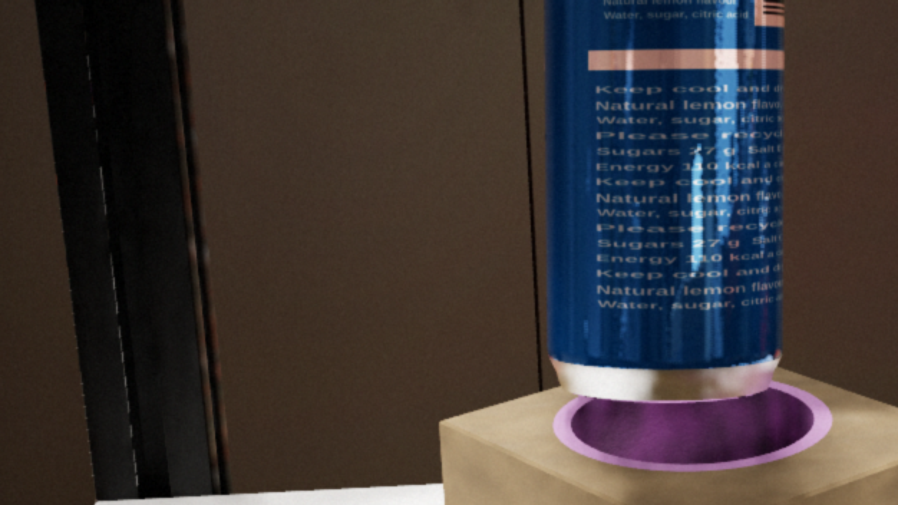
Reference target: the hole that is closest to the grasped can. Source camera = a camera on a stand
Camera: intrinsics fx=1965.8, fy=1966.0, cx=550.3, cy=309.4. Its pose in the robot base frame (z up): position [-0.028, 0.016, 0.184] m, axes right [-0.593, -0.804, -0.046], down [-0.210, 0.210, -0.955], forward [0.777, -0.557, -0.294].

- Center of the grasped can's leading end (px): (664, 387)
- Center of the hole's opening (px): (691, 419)
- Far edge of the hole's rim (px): (690, 379)
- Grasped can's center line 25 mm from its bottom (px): (664, 275)
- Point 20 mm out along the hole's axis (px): (689, 334)
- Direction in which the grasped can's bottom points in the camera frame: [0.01, 0.99, 0.10]
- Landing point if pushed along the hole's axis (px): (665, 425)
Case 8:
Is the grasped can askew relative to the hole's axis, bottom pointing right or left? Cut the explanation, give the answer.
Left
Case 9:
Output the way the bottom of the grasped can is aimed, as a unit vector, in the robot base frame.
[-0.13, 0.14, -0.98]
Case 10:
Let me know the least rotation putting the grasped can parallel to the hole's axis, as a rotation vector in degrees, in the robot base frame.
[-8, -8, 0]
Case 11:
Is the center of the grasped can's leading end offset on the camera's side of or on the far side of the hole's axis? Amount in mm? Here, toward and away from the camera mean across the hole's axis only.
3.5 mm to the camera's side
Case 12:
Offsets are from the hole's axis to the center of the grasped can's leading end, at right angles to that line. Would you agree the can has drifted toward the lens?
Yes
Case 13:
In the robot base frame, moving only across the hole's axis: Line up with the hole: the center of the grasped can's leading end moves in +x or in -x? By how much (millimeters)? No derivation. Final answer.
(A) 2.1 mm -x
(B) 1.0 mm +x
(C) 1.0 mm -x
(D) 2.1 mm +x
C
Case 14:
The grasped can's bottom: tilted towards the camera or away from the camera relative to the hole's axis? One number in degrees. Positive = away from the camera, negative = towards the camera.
-11
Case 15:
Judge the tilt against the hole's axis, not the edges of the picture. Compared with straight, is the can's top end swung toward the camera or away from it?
The top end is swung away from the camera.
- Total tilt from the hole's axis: 11°
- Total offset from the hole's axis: 6.8 mm
